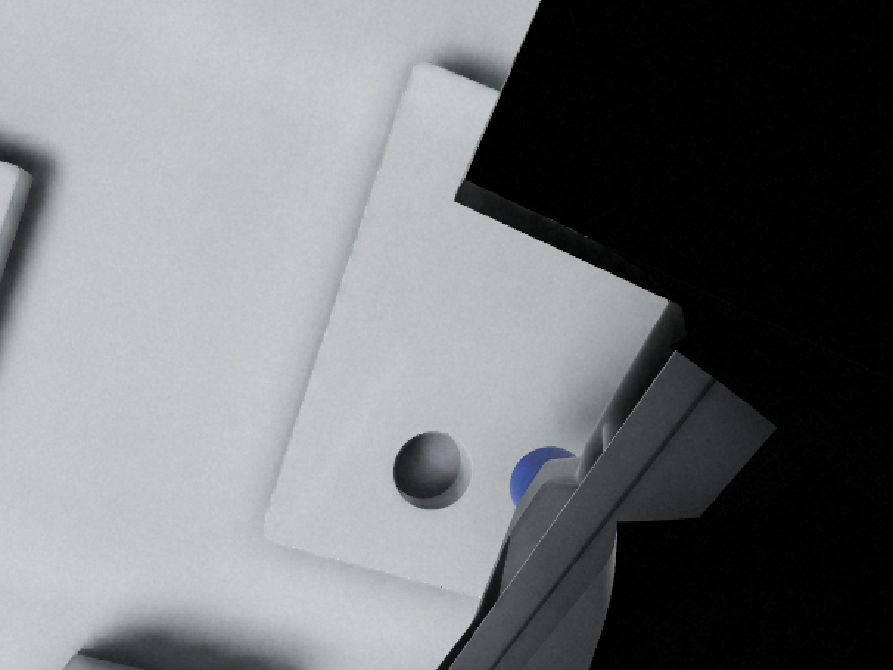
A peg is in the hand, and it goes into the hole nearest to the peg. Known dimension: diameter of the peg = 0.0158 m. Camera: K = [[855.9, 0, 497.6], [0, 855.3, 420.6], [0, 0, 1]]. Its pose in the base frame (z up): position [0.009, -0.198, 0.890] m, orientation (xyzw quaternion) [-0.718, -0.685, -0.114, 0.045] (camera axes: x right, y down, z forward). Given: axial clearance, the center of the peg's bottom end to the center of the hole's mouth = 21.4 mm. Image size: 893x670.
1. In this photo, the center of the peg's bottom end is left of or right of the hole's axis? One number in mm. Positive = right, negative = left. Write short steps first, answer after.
Leading end at (548, 484), hole at (433, 470)
Gap along the axis ≈ 21.4 mm
Pushed straight in, it lands at (521, 469)
Its miss has a component of 88.5 px right
Scale that way ≈ 4.45 px/mm
Offset = 88.5 / 4.45 = 19.9 mm
So: 19.9
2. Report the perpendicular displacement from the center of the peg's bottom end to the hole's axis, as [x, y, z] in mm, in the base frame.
[-1.0, -19.8, 0.0]
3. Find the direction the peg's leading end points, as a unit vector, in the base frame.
[-0.08, 0.12, -0.99]
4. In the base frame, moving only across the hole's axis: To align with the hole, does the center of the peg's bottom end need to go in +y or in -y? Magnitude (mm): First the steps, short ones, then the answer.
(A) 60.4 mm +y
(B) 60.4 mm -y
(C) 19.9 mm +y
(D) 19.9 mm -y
Move right ≈ -19.9 mm, along [0.04, 1.00, 0.00]
Move down in the image ≈ -0.3 mm, along [1.00, -0.04, 0.00]
y: -19.9 × 1.0 + -0.3 × -0.04 = -19.9 mm
So: D
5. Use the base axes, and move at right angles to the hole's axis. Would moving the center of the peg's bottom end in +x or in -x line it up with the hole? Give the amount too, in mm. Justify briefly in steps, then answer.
Move right ≈ -19.9 mm, along [0.04, 1.00, 0.00]
Move down in the image ≈ -0.3 mm, along [1.00, -0.04, 0.00]
x: -19.9 × 0.04 + -0.3 × 1.0 = -1.1 mm
So: -x, 1.1 mm
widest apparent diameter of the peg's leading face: 80 px
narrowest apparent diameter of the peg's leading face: 76 px
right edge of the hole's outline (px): (472, 469)
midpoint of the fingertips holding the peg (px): (584, 502)
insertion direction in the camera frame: [-0.22, -0.09, 0.97]
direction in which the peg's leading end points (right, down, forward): [-0.11, -0.18, 0.98]
